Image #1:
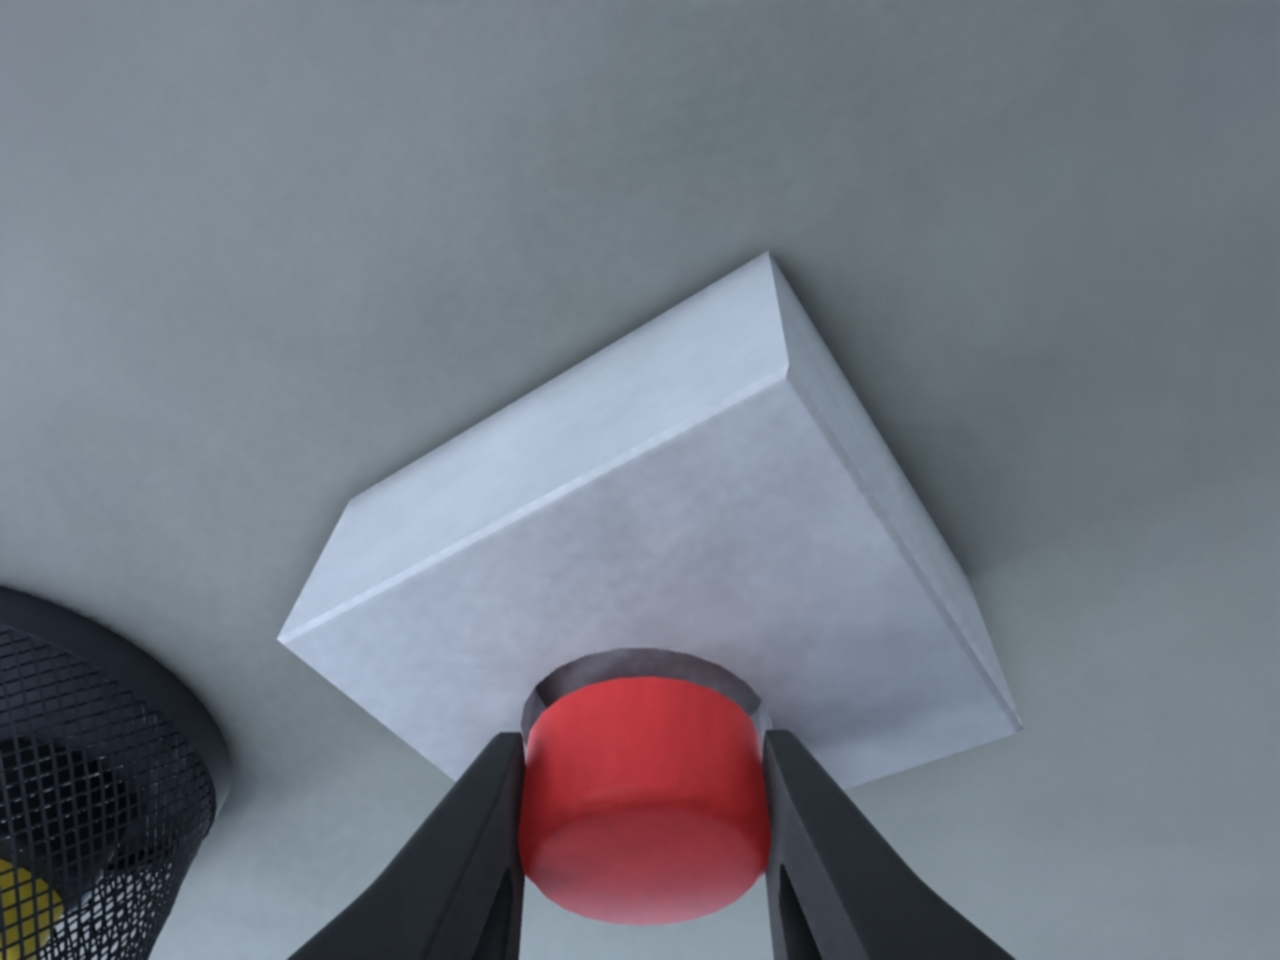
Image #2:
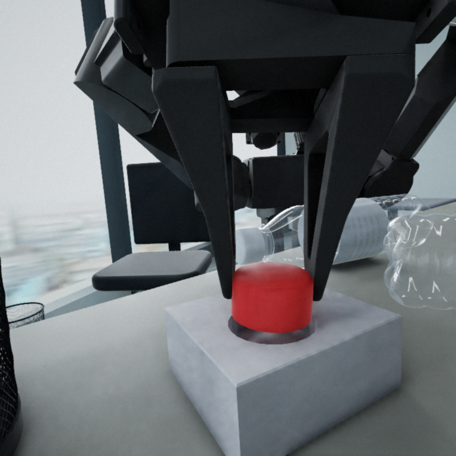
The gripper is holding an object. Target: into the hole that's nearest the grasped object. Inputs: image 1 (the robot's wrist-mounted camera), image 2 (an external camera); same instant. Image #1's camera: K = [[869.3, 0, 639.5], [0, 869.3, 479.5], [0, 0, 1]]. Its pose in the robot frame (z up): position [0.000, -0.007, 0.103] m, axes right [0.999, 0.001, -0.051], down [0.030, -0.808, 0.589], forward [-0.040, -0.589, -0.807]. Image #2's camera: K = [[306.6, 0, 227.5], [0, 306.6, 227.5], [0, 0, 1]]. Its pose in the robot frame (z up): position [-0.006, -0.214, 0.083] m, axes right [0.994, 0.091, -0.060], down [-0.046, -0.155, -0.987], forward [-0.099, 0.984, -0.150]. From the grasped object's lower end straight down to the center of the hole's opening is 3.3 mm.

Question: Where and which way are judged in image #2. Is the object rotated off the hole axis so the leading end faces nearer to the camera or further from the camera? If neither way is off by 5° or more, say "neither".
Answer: neither
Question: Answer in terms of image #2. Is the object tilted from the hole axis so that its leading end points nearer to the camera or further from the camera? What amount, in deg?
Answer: further, 1°
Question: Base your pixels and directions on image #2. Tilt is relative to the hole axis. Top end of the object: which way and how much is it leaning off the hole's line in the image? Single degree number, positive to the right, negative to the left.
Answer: 4°
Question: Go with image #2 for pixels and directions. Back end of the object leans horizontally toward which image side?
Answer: Right
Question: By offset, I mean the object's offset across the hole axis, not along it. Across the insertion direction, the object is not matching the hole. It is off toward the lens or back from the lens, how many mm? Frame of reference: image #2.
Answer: Back from the lens, 0.6 mm.
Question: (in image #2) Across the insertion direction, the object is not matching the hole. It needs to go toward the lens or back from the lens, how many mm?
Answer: Toward the lens, 0.6 mm.
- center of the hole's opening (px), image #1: (646, 734)
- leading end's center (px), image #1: (643, 752)
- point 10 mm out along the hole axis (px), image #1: (642, 801)
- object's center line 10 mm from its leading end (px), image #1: (644, 823)
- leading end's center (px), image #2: (271, 312)
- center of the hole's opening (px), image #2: (271, 321)
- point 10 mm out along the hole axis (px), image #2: (270, 296)
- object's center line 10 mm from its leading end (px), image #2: (271, 287)
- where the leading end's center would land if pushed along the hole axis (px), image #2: (271, 320)
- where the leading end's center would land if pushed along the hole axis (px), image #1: (644, 731)
